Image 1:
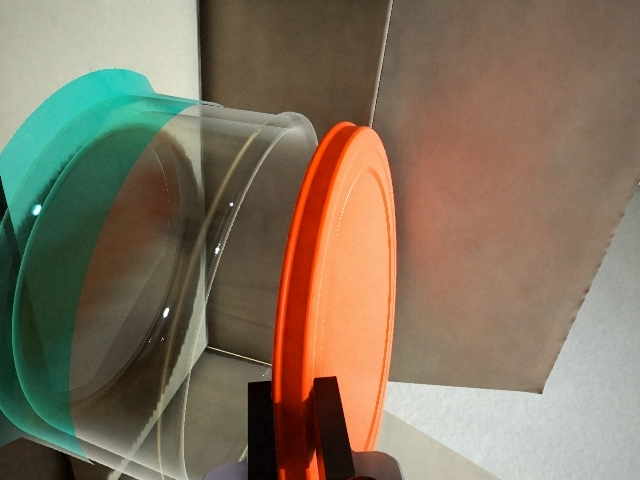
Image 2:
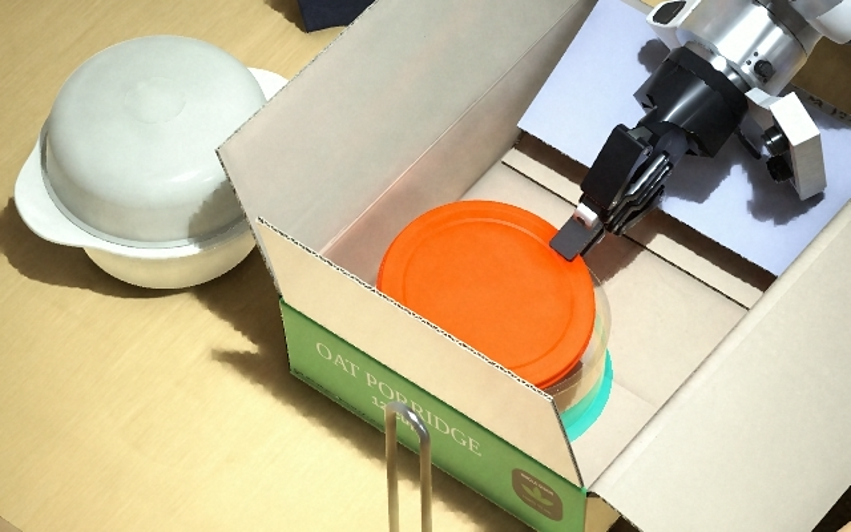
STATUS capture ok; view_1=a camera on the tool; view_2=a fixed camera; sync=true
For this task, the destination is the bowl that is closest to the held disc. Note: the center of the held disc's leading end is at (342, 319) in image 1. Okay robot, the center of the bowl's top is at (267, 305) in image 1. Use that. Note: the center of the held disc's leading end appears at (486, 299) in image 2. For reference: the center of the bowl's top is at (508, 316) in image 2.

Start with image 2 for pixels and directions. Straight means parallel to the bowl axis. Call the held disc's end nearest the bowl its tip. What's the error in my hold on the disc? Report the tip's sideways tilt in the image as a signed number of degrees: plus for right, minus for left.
-10°
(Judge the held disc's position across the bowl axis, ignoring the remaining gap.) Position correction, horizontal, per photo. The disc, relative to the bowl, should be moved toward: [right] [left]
Right
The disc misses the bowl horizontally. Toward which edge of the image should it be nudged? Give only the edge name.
right
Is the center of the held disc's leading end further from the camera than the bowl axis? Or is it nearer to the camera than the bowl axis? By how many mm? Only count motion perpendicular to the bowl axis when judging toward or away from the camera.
Nearer, 6.0 mm
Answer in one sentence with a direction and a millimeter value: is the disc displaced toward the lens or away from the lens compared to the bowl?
It is displaced 6.0 mm toward the lens.
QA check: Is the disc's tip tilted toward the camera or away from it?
The tip is tilted 7° away from the camera.
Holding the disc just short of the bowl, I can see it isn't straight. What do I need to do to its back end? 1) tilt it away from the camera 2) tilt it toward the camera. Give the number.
1
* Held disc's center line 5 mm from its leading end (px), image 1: (354, 320)
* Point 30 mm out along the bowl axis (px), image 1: (341, 325)
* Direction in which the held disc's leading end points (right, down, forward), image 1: [-0.96, -0.05, 0.29]
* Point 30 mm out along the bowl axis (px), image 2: (509, 291)
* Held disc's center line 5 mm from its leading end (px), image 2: (487, 296)
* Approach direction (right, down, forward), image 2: [0.02, 0.61, 0.80]
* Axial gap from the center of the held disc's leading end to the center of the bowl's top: 28.4 mm
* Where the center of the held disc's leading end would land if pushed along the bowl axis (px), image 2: (486, 322)
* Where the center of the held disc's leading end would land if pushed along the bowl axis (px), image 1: (277, 302)
